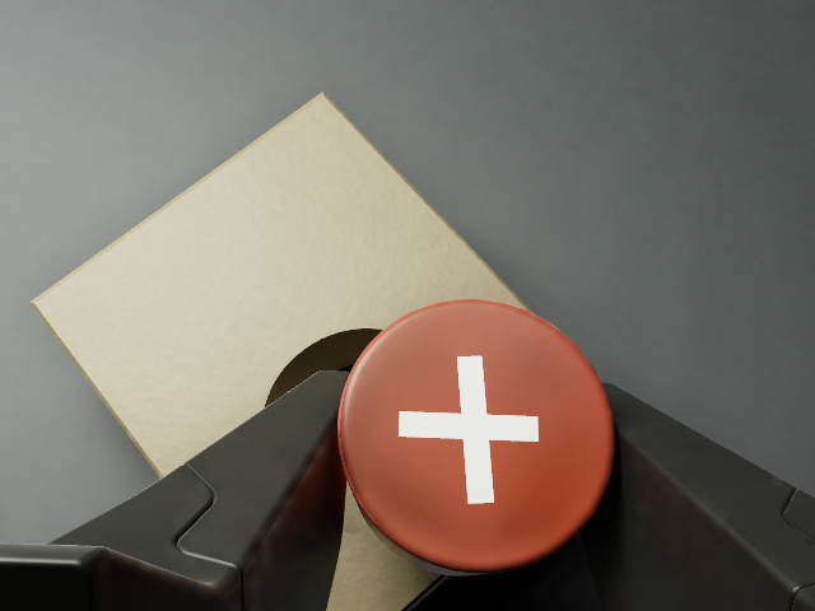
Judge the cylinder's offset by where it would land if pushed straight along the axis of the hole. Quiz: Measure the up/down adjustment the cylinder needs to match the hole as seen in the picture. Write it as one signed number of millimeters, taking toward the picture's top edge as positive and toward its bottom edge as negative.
+7 mm
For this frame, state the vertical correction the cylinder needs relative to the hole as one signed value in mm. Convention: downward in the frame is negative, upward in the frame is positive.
+7 mm
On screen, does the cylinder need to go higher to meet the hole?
Yes
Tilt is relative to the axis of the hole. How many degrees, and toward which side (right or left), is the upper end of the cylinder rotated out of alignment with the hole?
3° to the right
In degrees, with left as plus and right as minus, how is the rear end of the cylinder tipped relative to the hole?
-3°
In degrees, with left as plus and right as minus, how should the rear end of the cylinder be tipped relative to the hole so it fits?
+3°
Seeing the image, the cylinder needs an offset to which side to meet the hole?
The left
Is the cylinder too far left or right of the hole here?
right
